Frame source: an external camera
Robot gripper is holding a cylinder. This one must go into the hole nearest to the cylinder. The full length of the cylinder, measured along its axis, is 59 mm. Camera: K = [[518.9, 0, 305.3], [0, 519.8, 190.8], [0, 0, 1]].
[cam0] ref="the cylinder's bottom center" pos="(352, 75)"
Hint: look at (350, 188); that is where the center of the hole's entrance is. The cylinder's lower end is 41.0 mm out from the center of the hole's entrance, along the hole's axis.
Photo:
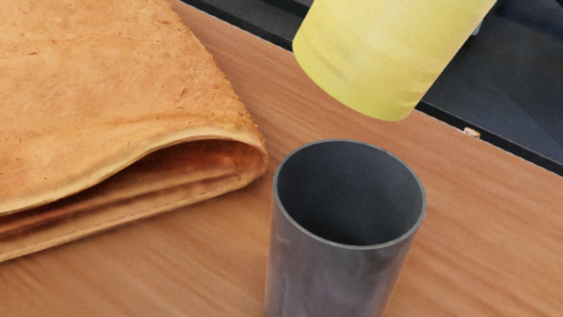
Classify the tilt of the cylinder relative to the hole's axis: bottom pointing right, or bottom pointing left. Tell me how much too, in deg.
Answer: Left, 21°
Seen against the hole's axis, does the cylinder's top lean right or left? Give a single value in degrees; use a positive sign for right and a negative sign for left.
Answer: 21
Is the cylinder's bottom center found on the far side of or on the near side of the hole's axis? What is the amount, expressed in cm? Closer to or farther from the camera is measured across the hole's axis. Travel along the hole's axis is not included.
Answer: Near side, 0.85 cm
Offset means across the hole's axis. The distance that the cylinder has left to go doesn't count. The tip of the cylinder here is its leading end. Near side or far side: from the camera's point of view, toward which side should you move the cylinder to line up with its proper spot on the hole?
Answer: Far side
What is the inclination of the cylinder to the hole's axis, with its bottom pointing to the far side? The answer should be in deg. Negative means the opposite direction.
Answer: -8
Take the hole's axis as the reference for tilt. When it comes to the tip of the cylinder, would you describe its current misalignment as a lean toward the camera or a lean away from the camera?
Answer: Toward
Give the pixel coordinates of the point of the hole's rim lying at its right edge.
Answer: (423, 203)
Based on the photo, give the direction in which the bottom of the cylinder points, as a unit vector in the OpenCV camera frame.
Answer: [-0.47, 0.67, 0.58]
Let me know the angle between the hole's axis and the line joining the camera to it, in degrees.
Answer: 46°
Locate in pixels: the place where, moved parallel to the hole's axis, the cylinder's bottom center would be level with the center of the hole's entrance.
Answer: (327, 205)
